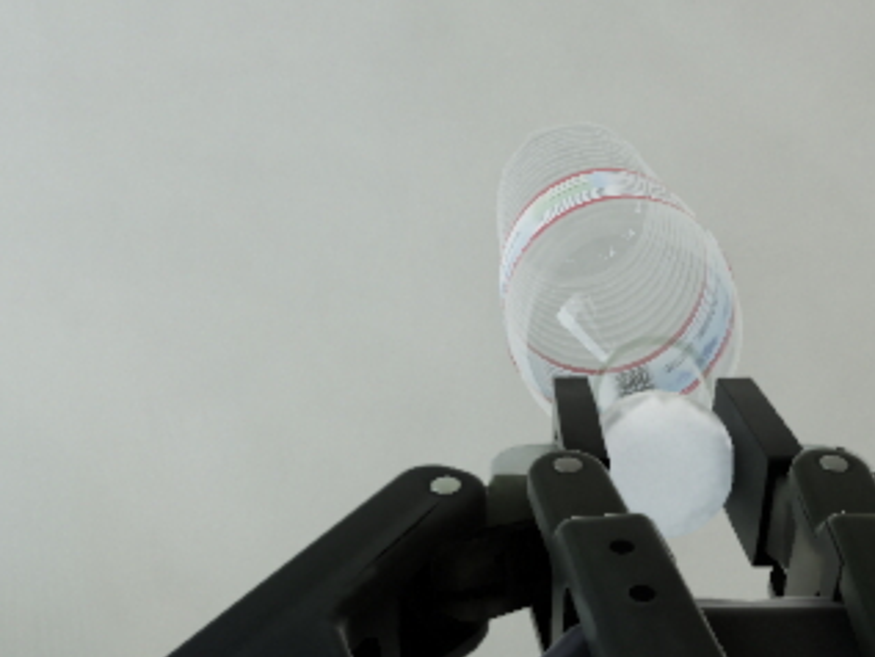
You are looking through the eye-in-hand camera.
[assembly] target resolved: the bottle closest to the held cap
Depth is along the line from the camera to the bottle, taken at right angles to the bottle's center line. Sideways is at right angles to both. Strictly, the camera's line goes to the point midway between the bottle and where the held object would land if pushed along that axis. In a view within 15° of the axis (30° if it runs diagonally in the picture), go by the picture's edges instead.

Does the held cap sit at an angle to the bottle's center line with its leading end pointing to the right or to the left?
left
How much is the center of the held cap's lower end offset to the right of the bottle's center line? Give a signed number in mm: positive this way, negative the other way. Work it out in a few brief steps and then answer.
Leading end at (652,462), bottle at (660,414)
Gap along the axis ≈ 17.0 mm
Pushed straight on, it lands at (638,421)
Its miss has a component of 23.3 px to the left
Scale that way ≈ 4.68 px/mm
Offset = 23.3 / 4.68 = 5.0 mm
Answer: -5.0
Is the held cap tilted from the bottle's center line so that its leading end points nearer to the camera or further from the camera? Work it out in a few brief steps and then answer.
Leading end at (652,462)
10 mm back along its center line: (662,466)
If it were straight, that would be at (662,489)
The difference has a component of 18.4 px nearer to the camera
At about 4.4 px/mm, that's 18.4 / 4.4 = 4.2 mm
Its back end leans asin(4.2 / 10) = 25° that way, so its leading end points further from the camera
Answer: further
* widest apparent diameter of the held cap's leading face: 143 px
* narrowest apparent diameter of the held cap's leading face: 140 px
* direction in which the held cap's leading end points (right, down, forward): [-0.06, -0.08, 0.99]
